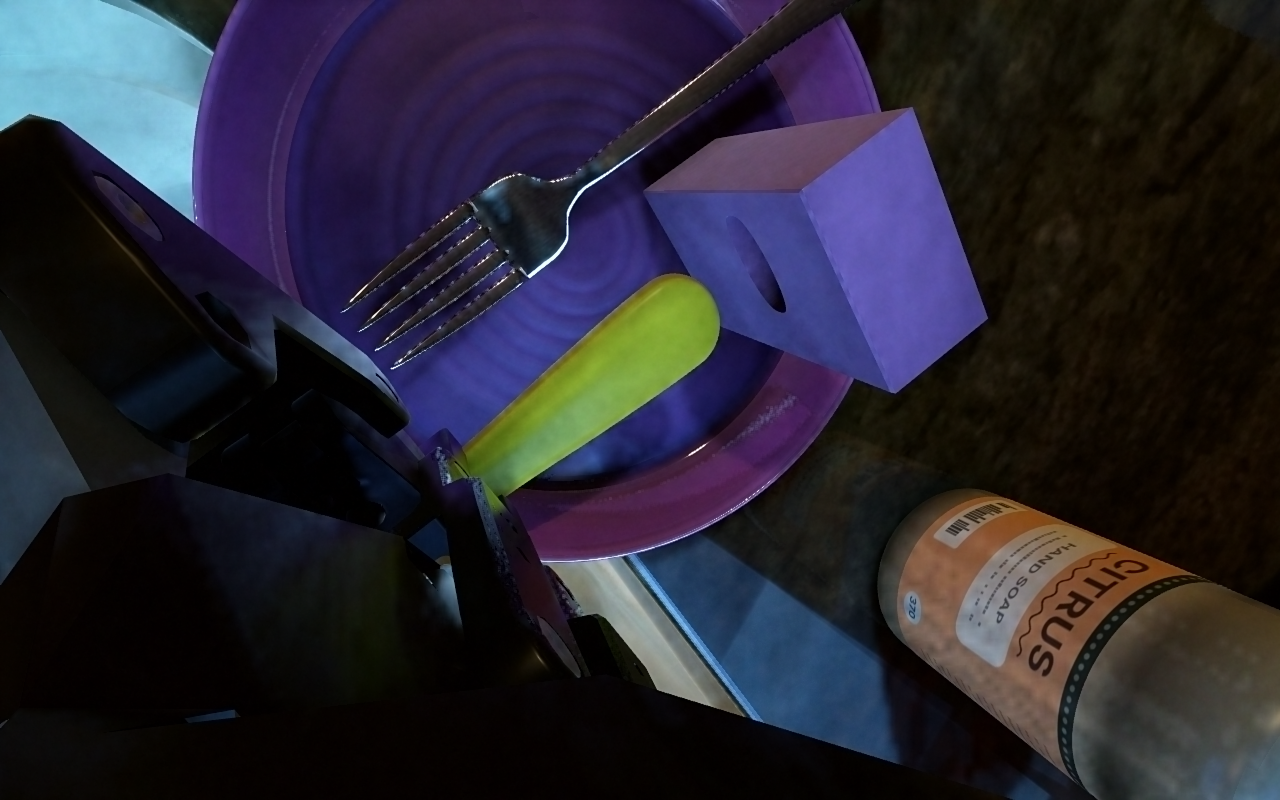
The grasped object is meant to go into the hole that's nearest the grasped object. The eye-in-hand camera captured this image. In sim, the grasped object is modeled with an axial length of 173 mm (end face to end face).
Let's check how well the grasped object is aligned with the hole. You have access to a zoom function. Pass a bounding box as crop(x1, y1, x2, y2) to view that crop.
crop(390, 10, 930, 550)
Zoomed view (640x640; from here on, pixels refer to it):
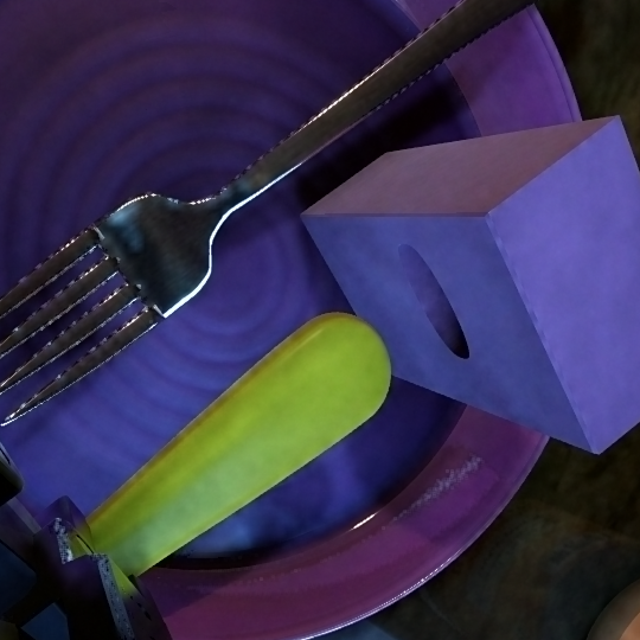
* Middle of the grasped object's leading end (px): [380, 338]
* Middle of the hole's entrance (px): [434, 303]
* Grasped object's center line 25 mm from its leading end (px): [279, 416]
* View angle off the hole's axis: 69 degrees
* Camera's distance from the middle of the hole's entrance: 16.5 cm
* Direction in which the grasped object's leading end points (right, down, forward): [0.78, -0.61, 0.11]
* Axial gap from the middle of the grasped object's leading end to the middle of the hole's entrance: 13.7 mm
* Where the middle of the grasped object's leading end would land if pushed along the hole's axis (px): [434, 297]
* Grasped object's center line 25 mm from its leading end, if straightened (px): [278, 415]
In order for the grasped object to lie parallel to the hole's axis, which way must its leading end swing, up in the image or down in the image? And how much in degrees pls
1 degree down
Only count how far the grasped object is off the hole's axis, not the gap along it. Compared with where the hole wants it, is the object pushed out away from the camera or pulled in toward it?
Pulled in
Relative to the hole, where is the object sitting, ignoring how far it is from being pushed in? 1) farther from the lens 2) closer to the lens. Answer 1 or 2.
2
